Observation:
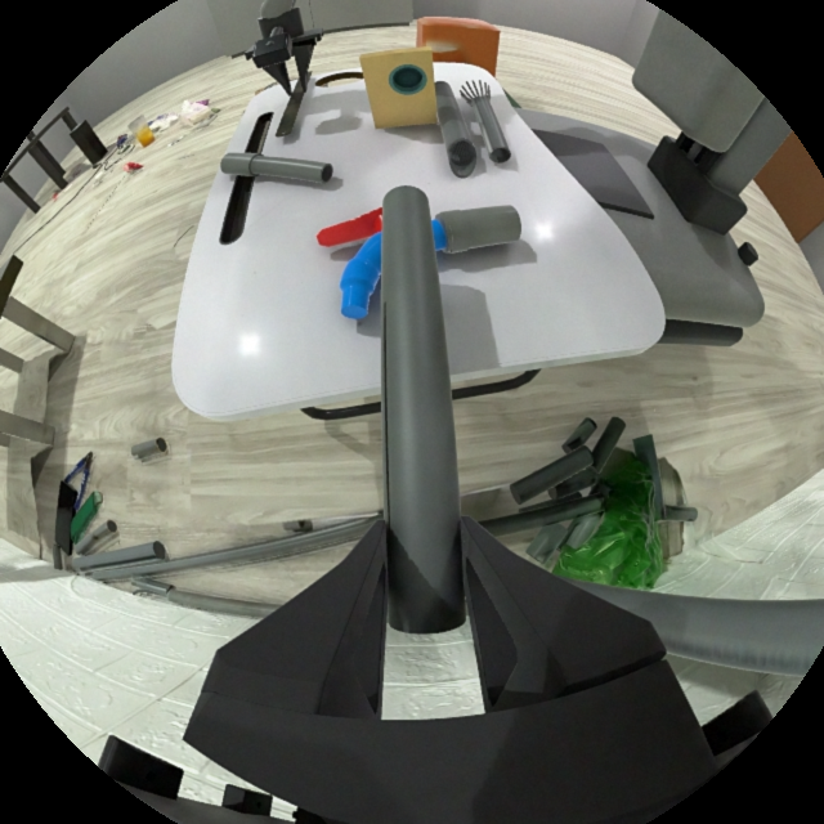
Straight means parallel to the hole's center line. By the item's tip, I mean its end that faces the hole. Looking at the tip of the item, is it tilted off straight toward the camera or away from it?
Away
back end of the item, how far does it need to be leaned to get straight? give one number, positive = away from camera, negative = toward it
+5°
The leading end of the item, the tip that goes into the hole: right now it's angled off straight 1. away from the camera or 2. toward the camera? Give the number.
1
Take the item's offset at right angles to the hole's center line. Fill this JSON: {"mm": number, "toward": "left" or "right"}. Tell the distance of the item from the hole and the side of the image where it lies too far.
{"mm": 4.6, "toward": "left"}
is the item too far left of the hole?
yes
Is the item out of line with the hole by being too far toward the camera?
No
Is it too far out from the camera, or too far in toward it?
Too far out from the camera, 9.8 mm.
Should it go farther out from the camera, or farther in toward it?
Farther in toward the camera, 9.8 mm.
